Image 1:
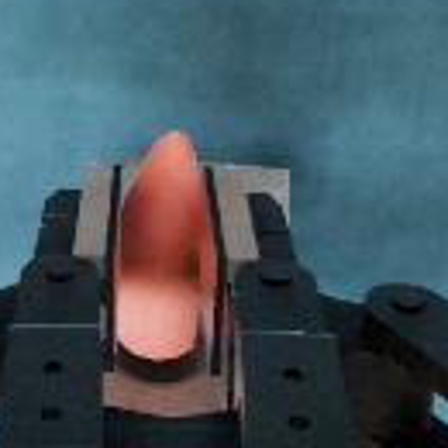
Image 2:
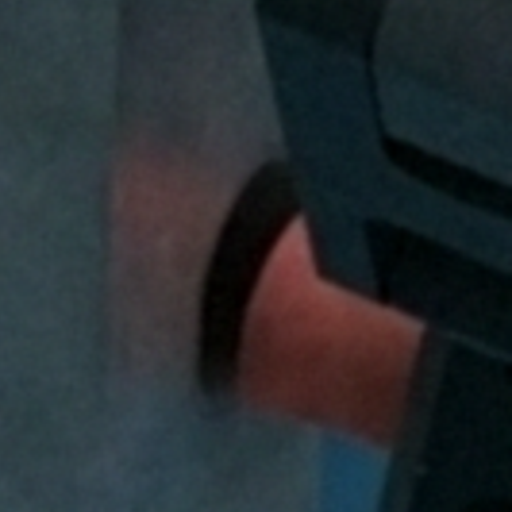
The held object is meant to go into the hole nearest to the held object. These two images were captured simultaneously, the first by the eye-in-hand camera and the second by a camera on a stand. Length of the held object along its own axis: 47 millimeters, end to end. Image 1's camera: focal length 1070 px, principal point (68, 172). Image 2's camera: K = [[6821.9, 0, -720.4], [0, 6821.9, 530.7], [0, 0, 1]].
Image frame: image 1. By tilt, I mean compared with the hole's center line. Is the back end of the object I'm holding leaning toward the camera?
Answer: No.

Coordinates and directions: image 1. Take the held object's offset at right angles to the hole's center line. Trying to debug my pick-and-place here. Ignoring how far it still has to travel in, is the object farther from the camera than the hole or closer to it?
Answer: Farther
